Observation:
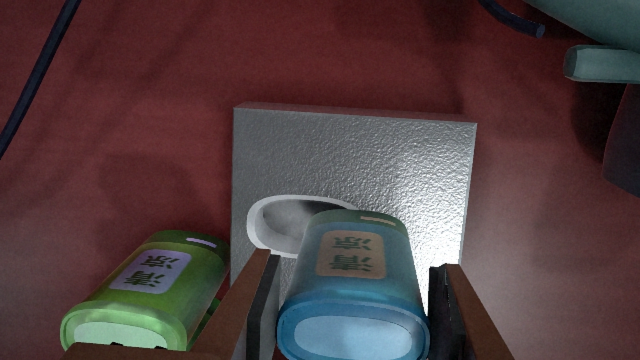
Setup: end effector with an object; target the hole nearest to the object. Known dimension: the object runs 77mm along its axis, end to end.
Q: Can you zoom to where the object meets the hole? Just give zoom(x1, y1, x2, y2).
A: zoom(170, 50, 480, 360)
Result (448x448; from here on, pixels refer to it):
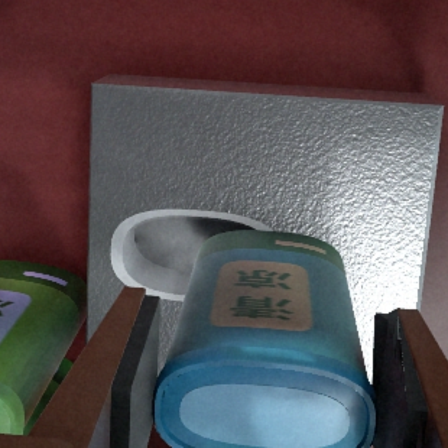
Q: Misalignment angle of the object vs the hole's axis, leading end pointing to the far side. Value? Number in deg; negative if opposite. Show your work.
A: If it were straight, the object would be seen about 18° from end-on
It's seen about 20° from end-on
Its rear end leans 20 - 18 = 2° to the far side, so its leading end points to the near side
=> -2
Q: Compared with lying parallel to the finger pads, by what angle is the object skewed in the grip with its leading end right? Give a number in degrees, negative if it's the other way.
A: 1
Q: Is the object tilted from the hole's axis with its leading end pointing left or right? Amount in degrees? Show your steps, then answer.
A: Leading end at [269, 268]
50 mm back along its center line: [266, 350]
If it were straight, that would be at [267, 345]
The difference has a component of 0.1 px right
At about 4.84 px/mm, that's 0.1 / 4.84 = 0.0 mm
Its rear end leans asin(0.0 / 50) = 0° that way
=> 0 degrees
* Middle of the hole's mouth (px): [197, 256]
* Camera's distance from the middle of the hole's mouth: 22.8 cm
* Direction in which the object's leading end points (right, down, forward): [0.07, -0.25, 0.97]
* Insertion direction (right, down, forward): [0.07, -0.23, 0.97]
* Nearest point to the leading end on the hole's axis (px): [196, 258]
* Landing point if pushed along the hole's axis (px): [269, 266]
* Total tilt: 1 degree
